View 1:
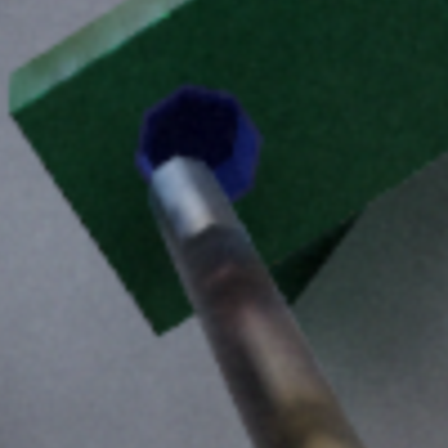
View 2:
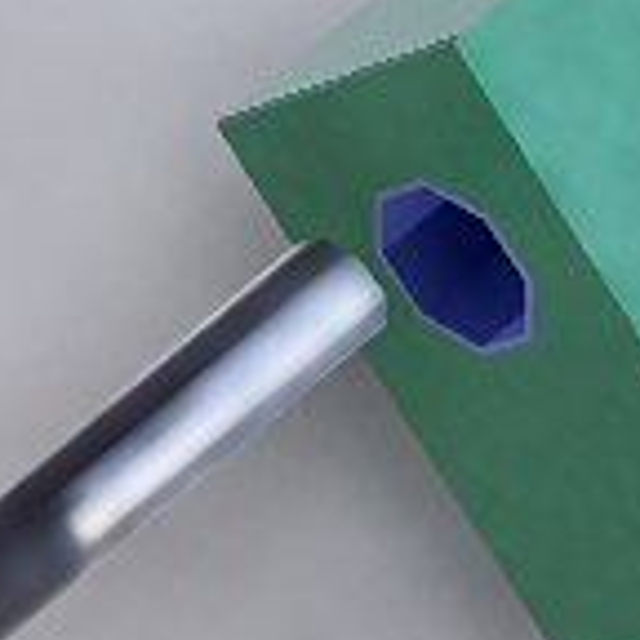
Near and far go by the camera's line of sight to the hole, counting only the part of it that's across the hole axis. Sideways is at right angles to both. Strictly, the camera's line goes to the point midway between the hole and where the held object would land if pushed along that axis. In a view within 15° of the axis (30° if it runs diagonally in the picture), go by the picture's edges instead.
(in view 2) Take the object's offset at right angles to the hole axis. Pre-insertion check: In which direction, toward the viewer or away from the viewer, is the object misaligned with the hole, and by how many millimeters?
Away from the viewer, 1 mm

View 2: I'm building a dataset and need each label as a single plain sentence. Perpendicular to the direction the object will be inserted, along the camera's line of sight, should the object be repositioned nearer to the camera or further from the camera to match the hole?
It should be repositioned nearer to the camera.

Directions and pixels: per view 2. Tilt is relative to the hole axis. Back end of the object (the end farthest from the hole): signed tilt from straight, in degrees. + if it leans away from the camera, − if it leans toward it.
2°

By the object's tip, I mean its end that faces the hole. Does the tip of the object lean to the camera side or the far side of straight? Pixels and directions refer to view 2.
It leans to the camera side, by 2°.

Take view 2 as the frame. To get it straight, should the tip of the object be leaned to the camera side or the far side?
Lean it 2° to the far side.

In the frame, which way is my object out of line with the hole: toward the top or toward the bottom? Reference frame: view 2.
top

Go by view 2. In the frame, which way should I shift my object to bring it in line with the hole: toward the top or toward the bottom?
bottom
